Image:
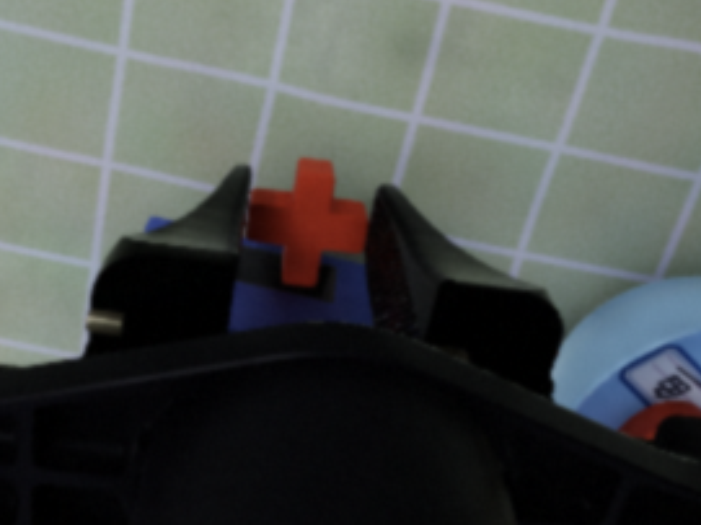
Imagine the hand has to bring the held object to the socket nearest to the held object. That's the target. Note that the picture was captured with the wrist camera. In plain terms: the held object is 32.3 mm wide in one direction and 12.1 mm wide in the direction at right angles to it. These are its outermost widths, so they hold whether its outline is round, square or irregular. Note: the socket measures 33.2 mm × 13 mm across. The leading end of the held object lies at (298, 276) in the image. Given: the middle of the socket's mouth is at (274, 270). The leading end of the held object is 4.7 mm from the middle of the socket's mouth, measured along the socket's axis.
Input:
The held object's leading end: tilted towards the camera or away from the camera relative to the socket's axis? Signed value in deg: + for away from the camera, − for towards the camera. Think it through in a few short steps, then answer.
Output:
Leading end at (298, 276)
30 mm back along its center line: (315, 176)
If it were straight, that would be at (322, 198)
The difference has a component of 23.4 px away from the camera
At about 2.46 px/mm, that's 23.4 / 2.46 = 9.5 mm
Its rear end leans asin(9.5 / 30) = 18° that way, so its leading end points towards the camera
Answer: -18

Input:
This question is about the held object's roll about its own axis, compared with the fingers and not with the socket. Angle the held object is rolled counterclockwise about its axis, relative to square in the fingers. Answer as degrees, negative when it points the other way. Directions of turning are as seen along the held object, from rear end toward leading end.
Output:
-1

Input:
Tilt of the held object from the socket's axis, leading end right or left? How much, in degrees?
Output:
7 degrees right

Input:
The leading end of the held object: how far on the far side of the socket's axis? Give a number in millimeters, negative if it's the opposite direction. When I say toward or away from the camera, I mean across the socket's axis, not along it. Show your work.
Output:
Leading end at (298, 276), socket at (274, 270)
Gap along the axis ≈ 4.7 mm
Pushed straight in, it lands at (294, 287)
Its miss has a component of 9.7 px towards the camera
Scale that way ≈ 2.64 px/mm
Offset = 9.7 / 2.64 = 3.7 mm
Answer: -3.7

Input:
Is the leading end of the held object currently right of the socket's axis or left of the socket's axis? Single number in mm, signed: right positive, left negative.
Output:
+6.9

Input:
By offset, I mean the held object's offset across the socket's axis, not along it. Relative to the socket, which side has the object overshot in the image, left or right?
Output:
Right

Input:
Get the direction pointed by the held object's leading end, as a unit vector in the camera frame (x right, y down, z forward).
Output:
[-0.15, 0.95, 0.28]

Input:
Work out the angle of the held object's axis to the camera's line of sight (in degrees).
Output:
62
